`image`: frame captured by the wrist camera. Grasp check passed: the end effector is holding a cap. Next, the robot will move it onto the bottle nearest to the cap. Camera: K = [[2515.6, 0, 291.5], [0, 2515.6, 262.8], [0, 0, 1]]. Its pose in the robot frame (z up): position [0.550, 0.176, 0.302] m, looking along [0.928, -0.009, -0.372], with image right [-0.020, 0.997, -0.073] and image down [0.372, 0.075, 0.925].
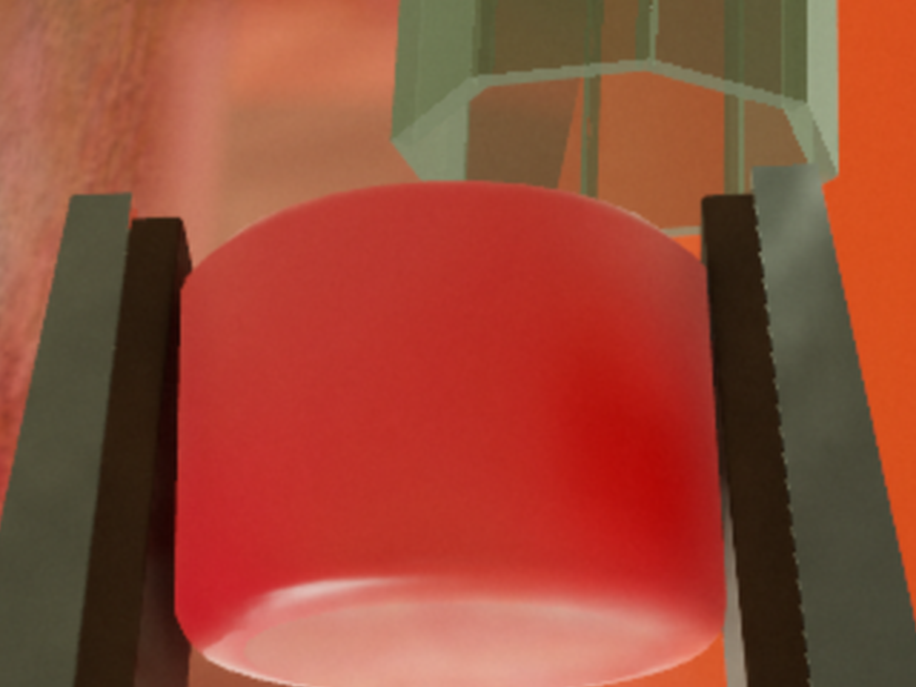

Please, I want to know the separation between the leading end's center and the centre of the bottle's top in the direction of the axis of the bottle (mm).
5.7
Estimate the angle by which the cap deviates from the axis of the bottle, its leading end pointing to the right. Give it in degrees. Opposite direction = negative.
-4
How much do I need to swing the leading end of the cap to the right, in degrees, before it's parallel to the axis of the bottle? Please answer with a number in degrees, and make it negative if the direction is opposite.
4
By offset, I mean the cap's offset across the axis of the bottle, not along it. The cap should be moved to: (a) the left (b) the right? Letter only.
b
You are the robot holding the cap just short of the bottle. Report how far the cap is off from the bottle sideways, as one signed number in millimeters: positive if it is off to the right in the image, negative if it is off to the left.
-9.7 mm
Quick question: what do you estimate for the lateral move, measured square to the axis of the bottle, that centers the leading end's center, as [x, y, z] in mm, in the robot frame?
[-5.6, 9.2, 0.0]
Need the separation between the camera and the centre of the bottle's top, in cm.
14.8 cm
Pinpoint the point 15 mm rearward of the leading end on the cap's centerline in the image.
(449,516)
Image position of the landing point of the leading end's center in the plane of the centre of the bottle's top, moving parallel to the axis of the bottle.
(449,185)
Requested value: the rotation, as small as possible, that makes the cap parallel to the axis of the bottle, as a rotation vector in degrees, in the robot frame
[4, 0, 0]
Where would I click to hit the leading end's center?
(444,272)
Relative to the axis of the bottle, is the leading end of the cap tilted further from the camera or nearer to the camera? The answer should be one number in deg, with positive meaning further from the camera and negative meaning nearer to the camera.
0
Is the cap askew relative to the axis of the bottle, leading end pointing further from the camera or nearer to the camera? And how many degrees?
0°
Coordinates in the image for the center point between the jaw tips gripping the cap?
(446,285)
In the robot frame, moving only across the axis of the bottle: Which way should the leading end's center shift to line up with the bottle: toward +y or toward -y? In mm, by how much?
9.2 mm +y
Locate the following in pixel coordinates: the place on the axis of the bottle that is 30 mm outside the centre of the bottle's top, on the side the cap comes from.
(600,665)
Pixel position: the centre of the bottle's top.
(614,159)
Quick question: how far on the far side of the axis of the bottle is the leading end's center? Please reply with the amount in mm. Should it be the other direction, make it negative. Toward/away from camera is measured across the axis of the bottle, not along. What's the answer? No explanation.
4.7
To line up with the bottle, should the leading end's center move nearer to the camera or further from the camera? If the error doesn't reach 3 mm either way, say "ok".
Nearer
